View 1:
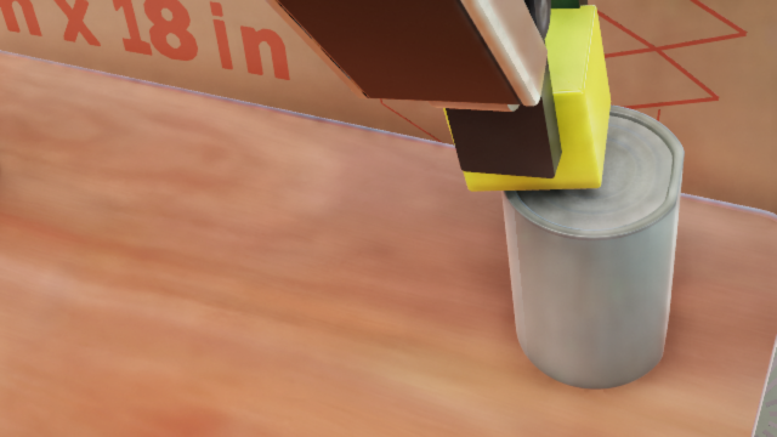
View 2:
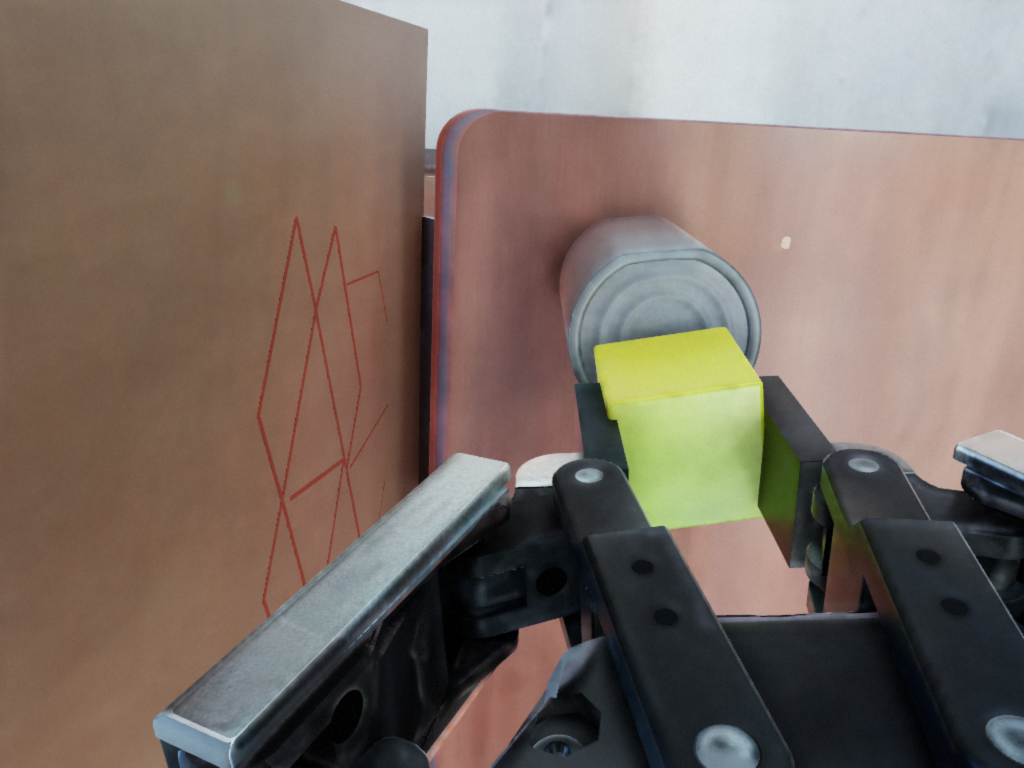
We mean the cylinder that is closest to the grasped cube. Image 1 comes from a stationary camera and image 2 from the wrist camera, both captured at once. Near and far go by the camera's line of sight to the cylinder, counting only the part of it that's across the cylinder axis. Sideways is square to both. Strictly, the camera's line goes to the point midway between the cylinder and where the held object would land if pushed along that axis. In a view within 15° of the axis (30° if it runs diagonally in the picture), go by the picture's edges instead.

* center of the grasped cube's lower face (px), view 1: (541, 146)
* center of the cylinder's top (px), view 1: (592, 168)
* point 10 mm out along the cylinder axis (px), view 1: (592, 138)
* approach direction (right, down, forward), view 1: [0.15, 0.66, 0.74]
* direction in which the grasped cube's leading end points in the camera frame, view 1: [0.27, 0.66, 0.70]
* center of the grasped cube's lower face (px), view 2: (664, 396)
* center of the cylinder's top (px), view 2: (664, 338)
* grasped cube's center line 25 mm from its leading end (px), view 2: (686, 453)
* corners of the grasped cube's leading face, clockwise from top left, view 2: (592, 344), (726, 324), (732, 446), (607, 463)
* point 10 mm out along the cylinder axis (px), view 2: (671, 351)
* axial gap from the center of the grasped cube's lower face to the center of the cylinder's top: 4.8 mm
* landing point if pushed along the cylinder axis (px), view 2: (661, 390)
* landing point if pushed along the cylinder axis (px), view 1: (541, 160)
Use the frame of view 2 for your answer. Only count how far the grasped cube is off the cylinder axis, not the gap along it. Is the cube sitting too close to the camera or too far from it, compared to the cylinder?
Too far
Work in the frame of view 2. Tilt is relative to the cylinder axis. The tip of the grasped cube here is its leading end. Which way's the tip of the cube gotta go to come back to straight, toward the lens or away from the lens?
Away
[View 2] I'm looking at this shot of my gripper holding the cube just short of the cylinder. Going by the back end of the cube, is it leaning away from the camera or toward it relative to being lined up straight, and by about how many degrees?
Away from the camera, 6.6°
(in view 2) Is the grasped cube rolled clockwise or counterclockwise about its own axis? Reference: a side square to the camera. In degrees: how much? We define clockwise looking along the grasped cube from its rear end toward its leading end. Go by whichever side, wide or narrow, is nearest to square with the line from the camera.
clockwise, 13.9°
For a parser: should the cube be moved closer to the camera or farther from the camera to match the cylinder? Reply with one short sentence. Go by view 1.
It should be moved closer to the camera.
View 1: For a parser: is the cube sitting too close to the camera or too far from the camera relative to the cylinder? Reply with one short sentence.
It is too far from the camera.
